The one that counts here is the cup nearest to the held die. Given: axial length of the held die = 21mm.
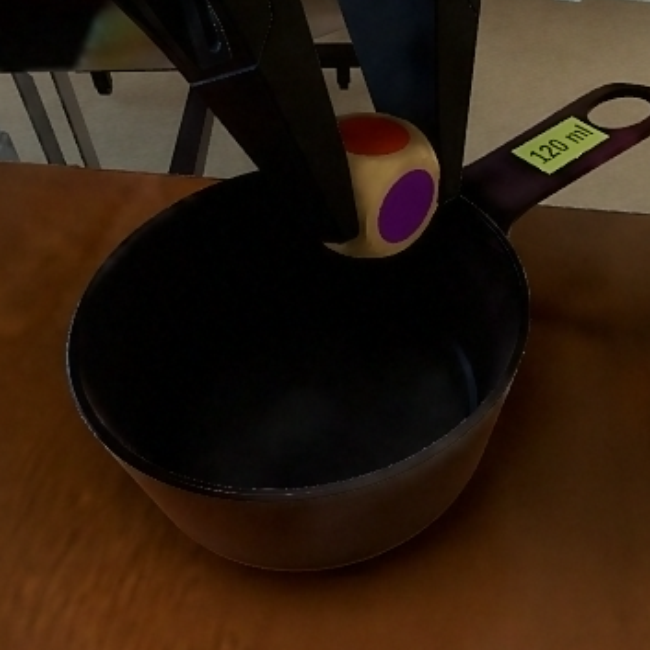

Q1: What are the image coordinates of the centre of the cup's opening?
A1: (309, 292)

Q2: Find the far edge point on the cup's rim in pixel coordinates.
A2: (305, 165)

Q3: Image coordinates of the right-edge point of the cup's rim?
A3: (518, 274)

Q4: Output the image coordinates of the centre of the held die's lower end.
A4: (366, 228)

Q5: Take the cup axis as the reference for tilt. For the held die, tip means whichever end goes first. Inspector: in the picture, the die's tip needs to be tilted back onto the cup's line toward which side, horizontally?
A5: Right

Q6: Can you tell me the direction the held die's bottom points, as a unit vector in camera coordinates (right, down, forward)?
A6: [-0.09, 0.81, 0.58]

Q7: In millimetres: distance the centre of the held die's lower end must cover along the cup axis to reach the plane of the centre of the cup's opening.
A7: 1.7 mm

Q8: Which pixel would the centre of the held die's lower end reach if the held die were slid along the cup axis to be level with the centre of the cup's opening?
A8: (366, 234)

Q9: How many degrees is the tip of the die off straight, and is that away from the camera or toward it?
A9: 6°, toward the camera

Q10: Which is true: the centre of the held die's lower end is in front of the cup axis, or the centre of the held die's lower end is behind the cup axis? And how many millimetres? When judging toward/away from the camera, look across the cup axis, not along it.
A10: Behind, 14.8 mm

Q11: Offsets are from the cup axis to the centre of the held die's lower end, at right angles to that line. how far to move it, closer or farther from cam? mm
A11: closer, 14.8 mm
